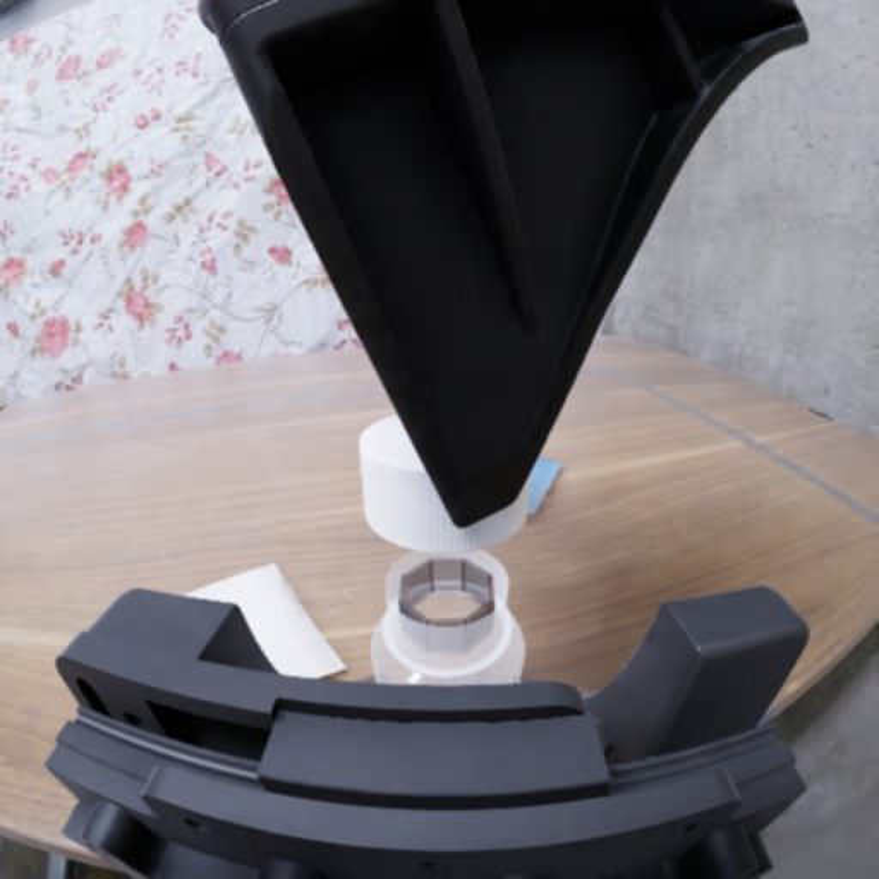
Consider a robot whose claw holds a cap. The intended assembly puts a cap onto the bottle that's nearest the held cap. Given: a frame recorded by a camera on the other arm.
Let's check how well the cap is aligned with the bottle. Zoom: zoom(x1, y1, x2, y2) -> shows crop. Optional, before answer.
zoom(330, 440, 560, 670)
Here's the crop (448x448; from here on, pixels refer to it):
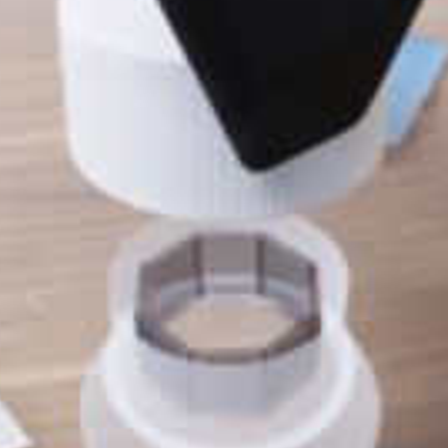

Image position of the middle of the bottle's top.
(228, 288)

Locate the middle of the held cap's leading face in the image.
(227, 131)

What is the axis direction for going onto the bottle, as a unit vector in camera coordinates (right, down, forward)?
[0.02, 0.91, 0.41]

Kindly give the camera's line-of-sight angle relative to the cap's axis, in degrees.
60

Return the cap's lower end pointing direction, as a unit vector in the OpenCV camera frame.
[0.01, 0.93, 0.36]

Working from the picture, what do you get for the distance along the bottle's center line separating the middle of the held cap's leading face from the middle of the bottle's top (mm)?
25.4

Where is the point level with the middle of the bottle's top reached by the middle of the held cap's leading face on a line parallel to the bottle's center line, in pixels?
(229, 289)

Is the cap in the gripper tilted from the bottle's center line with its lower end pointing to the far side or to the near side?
Near side

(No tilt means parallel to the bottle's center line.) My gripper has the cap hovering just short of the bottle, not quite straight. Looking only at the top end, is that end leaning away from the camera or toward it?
Away from the camera.
